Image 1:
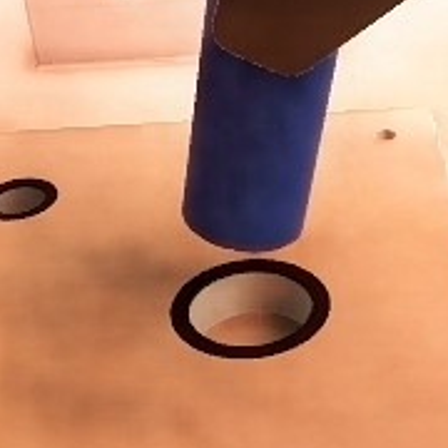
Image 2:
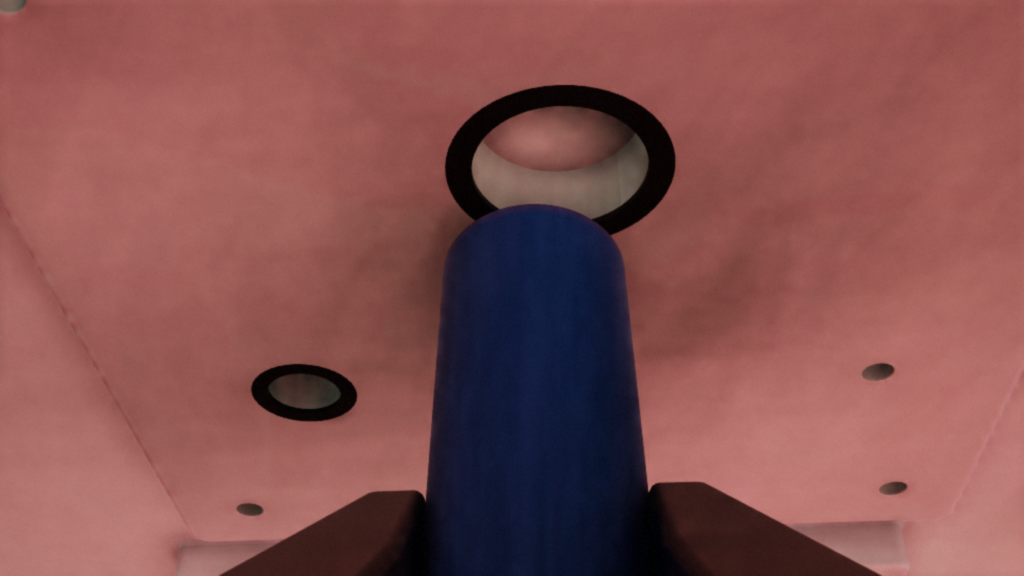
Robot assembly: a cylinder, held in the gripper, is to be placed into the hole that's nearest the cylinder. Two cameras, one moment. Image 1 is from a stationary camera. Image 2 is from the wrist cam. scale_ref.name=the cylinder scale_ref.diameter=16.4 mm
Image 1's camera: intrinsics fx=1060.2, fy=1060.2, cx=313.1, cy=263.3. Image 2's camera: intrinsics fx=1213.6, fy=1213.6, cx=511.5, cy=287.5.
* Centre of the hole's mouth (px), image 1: [250, 305]
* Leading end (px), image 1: [242, 219]
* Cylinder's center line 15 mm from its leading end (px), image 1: [258, 120]
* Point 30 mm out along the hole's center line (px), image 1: [231, 112]
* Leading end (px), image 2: [533, 274]
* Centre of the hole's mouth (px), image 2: [559, 171]
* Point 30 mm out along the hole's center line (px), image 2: [571, 439]
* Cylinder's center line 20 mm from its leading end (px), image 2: [536, 437]
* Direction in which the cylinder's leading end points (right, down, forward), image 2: [0.00, -0.64, 0.77]
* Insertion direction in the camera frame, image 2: [-0.01, -0.79, 0.62]
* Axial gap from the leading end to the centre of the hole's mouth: 12.6 mm
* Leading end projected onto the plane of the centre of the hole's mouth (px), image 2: [531, 172]
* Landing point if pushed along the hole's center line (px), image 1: [249, 293]
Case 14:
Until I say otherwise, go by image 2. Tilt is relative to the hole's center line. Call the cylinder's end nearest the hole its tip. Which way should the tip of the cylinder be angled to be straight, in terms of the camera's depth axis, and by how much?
Toward the camera, 12°
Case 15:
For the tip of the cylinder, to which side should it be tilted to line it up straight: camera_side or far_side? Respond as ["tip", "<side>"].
["tip", "camera_side"]
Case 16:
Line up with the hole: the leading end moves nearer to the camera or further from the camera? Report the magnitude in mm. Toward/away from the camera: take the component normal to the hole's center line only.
0.1 mm nearer
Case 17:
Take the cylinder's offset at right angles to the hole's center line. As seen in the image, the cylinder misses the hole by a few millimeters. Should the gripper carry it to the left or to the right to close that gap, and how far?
To the right, 2.8 mm
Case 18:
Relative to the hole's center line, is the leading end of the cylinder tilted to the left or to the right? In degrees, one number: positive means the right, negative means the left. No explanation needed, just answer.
0
